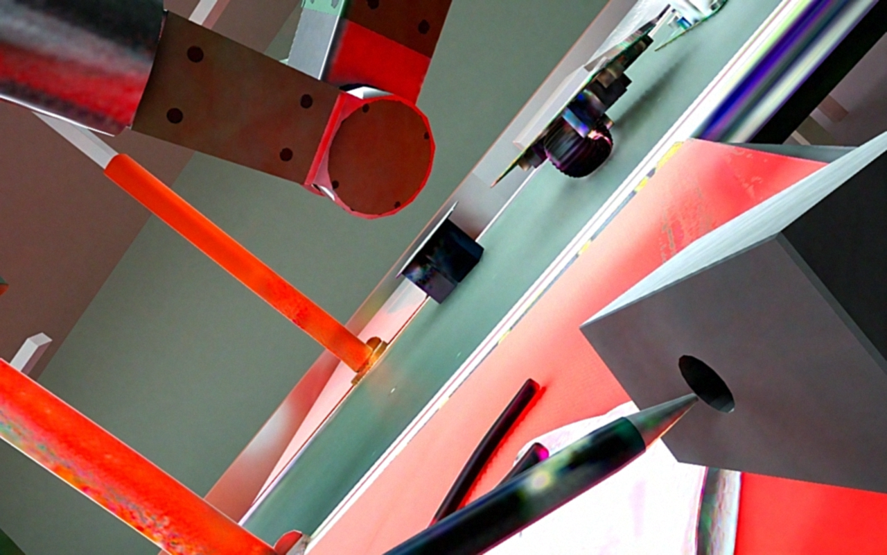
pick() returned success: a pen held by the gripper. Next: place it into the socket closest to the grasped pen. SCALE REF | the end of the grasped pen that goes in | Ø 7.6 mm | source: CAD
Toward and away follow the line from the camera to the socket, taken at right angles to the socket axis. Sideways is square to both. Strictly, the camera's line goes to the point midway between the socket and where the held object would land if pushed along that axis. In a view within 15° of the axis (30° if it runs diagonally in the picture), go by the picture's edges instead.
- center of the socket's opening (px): x=705, y=383
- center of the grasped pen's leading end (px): x=695, y=397
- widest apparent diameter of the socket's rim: 74 px
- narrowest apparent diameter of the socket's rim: 29 px
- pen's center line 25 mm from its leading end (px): x=581, y=465
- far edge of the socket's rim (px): x=694, y=392
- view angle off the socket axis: 66 degrees
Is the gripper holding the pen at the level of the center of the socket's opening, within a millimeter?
no
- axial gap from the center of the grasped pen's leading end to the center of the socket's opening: 4.1 mm
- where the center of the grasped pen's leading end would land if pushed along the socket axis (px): x=711, y=384
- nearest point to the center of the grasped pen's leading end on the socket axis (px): x=689, y=396
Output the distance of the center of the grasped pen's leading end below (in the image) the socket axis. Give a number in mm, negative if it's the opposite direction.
+0.7
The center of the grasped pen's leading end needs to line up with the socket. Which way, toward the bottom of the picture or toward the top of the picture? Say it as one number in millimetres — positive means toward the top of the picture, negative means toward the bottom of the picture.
+0.7
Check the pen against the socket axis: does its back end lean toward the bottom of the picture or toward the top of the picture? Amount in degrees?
up, 7 degrees
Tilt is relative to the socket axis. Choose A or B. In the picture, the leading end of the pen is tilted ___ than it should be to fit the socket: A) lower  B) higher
A
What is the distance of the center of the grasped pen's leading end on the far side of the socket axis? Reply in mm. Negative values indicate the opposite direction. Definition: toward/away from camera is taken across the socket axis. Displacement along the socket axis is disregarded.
-1.8
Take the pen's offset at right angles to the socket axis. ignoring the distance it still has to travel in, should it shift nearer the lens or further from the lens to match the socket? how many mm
further from the lens, 1.8 mm
